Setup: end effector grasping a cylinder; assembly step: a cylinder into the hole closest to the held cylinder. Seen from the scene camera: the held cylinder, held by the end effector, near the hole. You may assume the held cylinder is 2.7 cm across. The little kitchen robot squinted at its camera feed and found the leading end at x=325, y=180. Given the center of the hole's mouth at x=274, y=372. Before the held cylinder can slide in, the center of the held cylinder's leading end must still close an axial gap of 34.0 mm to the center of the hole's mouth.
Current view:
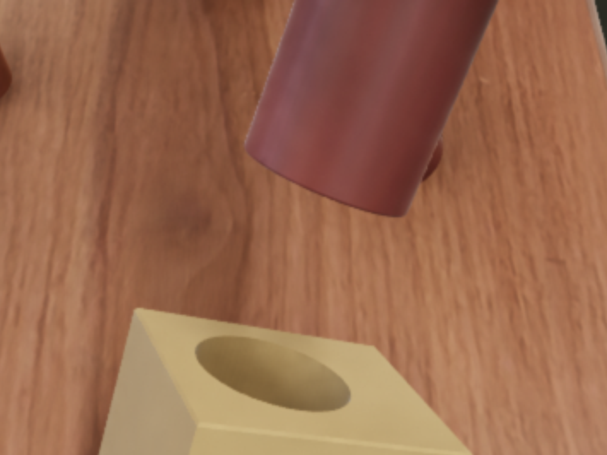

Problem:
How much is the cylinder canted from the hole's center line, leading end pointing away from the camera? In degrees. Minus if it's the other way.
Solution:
-1
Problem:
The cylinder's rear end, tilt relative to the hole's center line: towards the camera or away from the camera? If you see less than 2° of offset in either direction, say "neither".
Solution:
neither
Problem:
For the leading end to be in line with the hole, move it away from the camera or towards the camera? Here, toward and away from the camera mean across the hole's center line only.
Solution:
Away
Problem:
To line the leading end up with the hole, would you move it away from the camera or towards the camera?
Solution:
Away
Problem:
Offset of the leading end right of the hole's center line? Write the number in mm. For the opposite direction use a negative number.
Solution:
-1
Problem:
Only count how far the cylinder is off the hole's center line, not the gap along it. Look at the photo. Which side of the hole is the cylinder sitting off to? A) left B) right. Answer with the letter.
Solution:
A
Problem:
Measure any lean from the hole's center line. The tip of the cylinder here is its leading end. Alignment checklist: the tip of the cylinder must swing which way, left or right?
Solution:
right
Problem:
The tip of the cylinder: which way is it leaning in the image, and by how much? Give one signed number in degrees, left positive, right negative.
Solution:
4°
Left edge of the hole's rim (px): x=196, y=346
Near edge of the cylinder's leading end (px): x=320, y=196
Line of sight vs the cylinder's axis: 80°
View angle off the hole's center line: 69°
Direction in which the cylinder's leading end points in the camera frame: [-0.37, 0.83, 0.42]
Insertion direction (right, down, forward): [-0.30, 0.84, 0.45]
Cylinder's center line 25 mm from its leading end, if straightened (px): x=379, y=10
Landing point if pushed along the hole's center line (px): x=263, y=377
